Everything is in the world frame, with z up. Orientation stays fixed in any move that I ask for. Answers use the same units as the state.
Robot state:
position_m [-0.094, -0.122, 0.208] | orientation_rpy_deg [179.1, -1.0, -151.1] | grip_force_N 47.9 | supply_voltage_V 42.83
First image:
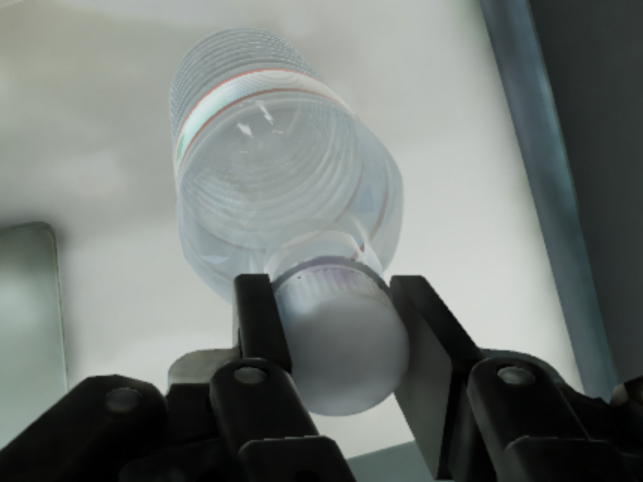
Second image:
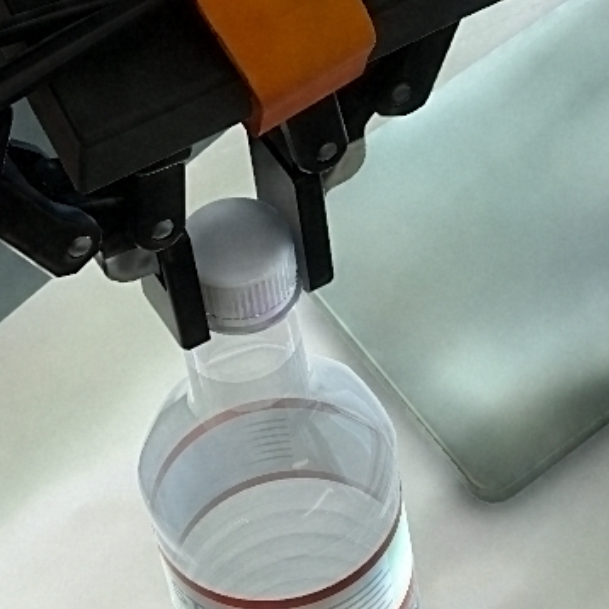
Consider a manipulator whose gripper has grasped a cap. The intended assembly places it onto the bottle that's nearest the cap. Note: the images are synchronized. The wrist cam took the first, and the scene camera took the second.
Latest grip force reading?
47.9 N

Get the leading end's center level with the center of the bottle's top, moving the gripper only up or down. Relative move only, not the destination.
[0.000, 0.000, -0.016]

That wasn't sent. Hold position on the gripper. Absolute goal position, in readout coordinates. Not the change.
[-0.094, -0.122, 0.208]
